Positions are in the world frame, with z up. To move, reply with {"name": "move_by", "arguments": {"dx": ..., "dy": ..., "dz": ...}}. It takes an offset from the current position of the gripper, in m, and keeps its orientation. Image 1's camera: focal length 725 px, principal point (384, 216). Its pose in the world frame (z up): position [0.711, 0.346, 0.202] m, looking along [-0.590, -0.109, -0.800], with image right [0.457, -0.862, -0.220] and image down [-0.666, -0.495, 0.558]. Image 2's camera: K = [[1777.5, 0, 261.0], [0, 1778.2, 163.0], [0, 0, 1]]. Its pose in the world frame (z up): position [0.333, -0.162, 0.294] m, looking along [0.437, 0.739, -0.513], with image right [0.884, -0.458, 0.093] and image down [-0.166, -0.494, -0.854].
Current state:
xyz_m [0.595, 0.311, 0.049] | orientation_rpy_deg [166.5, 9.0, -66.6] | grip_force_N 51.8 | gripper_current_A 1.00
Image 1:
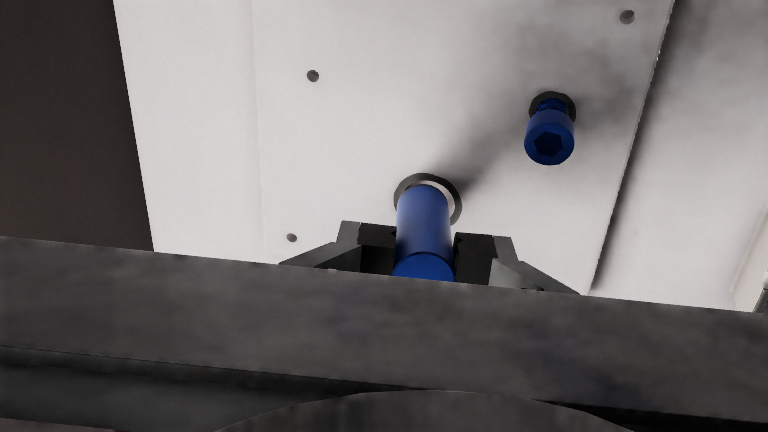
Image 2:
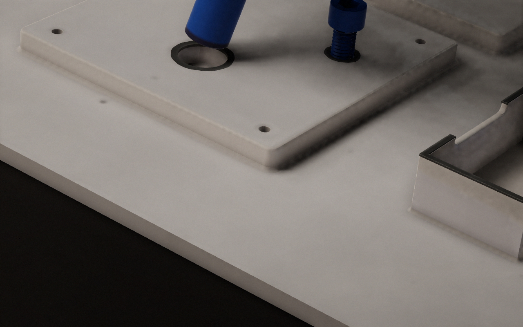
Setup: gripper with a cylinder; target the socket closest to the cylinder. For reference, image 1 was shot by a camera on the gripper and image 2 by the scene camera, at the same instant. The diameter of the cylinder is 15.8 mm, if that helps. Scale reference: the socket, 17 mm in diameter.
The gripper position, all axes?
[0.595, 0.311, 0.049]
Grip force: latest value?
51.8 N
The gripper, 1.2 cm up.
{"name": "move_by", "arguments": {"dx": 0.000, "dy": 0.000, "dz": 0.012}}
